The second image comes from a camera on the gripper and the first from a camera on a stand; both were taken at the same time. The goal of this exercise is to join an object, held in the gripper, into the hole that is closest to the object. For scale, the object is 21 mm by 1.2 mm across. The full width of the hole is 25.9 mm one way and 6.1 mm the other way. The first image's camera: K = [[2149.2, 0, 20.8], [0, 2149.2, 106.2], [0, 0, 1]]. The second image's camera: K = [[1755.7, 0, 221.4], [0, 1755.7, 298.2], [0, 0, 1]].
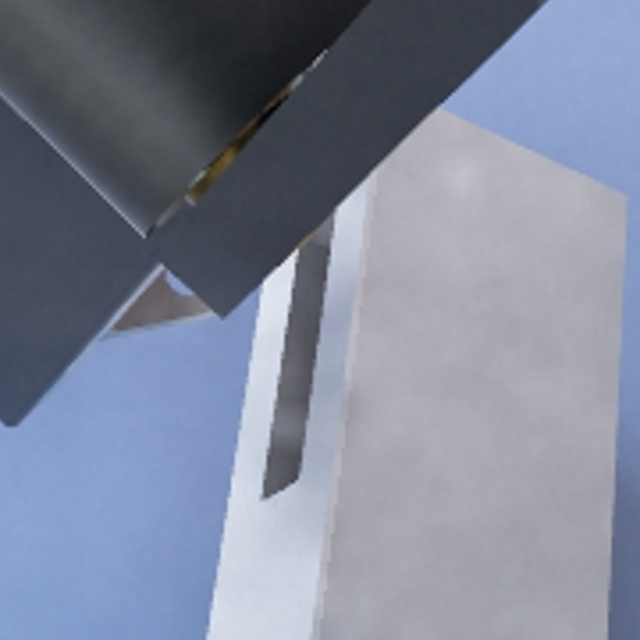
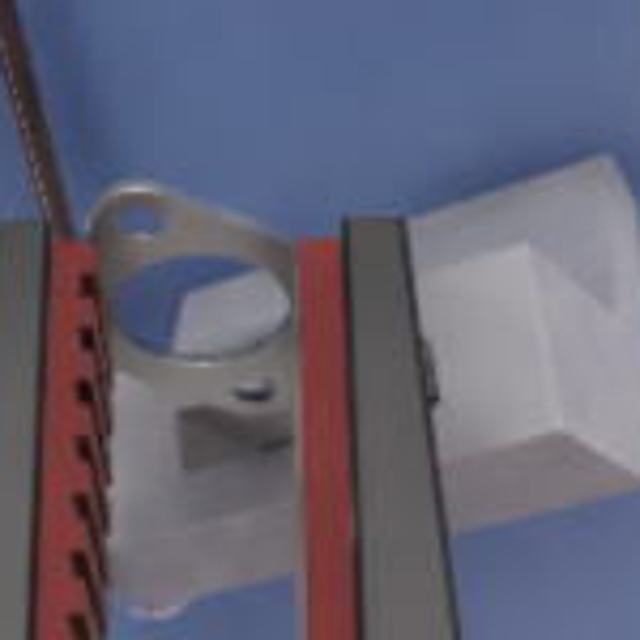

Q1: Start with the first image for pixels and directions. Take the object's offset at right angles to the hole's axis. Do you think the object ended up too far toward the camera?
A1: Yes

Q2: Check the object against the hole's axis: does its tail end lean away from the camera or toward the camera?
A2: Away

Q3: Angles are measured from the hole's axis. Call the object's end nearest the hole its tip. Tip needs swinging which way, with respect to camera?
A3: Away from the camera.

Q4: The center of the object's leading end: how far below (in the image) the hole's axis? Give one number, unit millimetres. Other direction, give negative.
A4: -2
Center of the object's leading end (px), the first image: (229, 295)
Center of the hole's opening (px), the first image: (299, 349)
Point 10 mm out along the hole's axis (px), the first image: (194, 304)
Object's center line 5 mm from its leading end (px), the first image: (170, 273)
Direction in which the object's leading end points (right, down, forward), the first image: [0.93, 0.34, -0.09]
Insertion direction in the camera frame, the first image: [0.89, 0.39, 0.25]
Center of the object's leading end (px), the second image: (270, 408)
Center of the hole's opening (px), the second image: (302, 407)
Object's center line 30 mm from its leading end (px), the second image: (121, 189)
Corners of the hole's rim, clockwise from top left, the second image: (174, 412), (429, 335), (441, 402), (182, 475)
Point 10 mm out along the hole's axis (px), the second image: (248, 382)
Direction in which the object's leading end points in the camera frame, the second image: [0.38, 0.57, 0.73]
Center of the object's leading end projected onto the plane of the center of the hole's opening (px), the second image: (313, 427)
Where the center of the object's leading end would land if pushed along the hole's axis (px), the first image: (314, 331)
